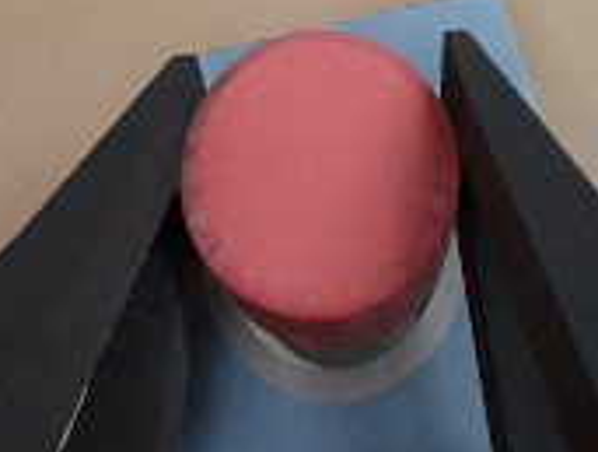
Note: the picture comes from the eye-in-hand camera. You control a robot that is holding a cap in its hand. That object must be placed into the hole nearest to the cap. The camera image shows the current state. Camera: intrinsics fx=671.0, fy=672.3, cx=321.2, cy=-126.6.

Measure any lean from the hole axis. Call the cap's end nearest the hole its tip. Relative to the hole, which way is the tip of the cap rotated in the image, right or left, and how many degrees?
Left, 9 degrees
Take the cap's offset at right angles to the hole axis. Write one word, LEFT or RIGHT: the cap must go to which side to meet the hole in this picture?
LEFT
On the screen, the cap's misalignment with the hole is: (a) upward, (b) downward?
(a) upward
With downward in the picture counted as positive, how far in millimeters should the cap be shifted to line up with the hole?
+0.8 mm
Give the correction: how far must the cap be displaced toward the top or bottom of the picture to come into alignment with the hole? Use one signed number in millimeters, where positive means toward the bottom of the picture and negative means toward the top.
+0.8 mm
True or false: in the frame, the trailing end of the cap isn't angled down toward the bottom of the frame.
True
